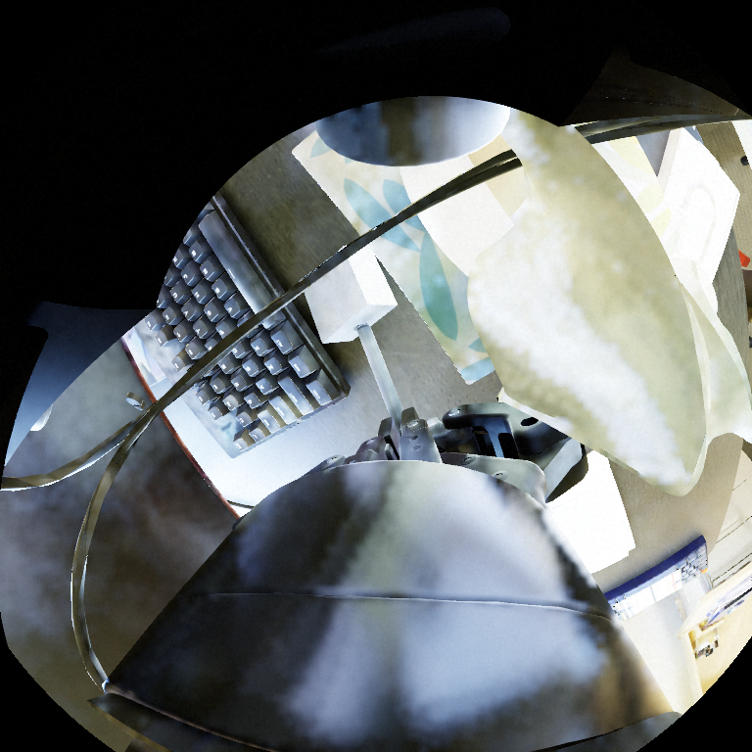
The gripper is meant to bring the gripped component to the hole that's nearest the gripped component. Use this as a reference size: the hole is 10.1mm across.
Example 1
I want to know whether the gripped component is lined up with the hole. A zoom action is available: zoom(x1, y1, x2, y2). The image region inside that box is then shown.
zoom(300, 280, 400, 380)
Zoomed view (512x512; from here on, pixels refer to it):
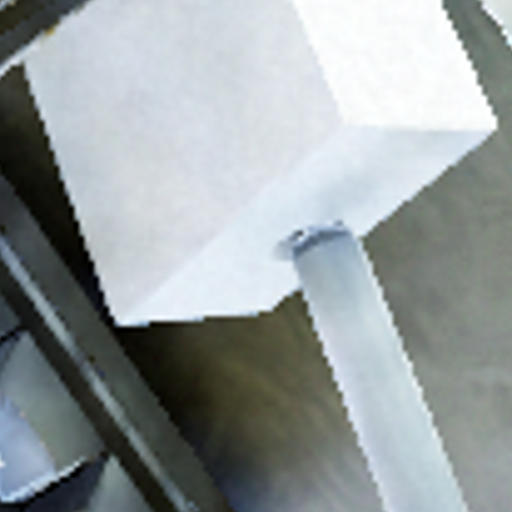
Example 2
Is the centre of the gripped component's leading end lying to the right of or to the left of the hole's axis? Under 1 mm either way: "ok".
right
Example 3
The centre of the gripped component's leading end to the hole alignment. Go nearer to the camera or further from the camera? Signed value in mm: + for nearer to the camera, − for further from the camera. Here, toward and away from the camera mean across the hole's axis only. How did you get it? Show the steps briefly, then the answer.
Leading end at [315, 226], hole at [306, 241]
Gap along the axis ≈ 1.8 mm
Pushed straight in, it lands at [310, 213]
Its miss has a component of 25.1 px nearer to the camera
Scale that way ≈ 2.78 px/mm
Offset = 25.1 / 2.78 = 9.0 mm
Answer: -9.0
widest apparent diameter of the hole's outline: 81 px
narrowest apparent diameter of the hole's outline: 27 px
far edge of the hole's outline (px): [312, 254]
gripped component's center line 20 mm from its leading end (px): [375, 379]
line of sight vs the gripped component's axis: 71 degrees
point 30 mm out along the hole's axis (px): [396, 462]
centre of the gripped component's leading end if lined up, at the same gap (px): [312, 254]
